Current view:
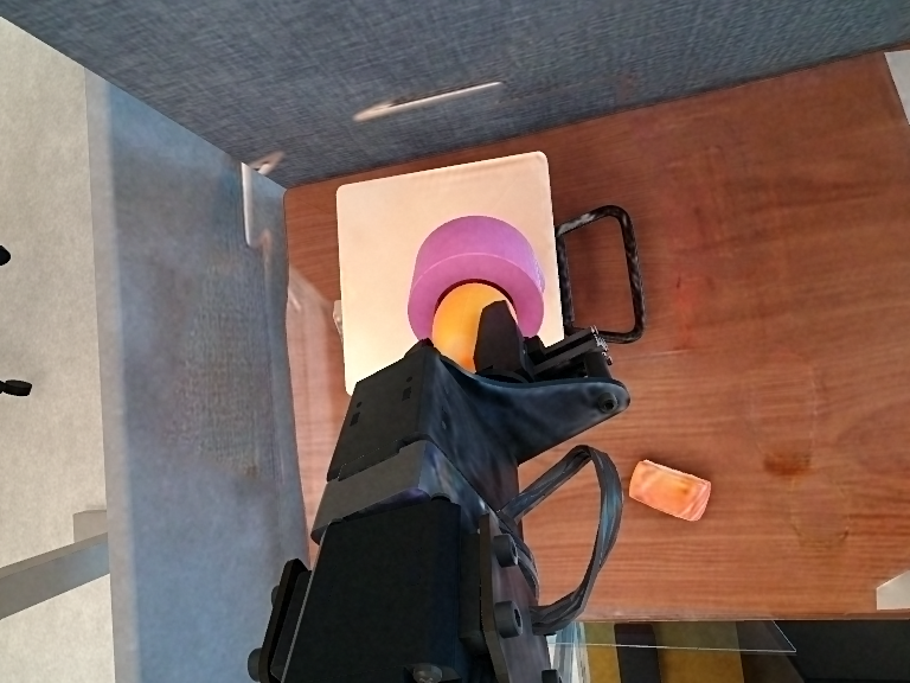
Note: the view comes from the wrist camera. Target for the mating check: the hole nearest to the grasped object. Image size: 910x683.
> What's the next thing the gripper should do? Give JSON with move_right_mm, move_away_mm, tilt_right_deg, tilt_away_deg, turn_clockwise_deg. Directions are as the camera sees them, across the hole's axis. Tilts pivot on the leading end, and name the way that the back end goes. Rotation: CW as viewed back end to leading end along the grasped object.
{"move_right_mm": -0.7, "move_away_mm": -0.1, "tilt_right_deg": 8, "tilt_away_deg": 18, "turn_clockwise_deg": 0}
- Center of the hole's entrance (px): (475, 314)
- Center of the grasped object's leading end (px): (477, 322)
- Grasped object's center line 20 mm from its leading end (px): (470, 336)
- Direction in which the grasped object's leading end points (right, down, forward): [0.17, -0.32, 0.93]
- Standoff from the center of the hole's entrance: 6.3 mm
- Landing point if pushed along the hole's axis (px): (477, 314)
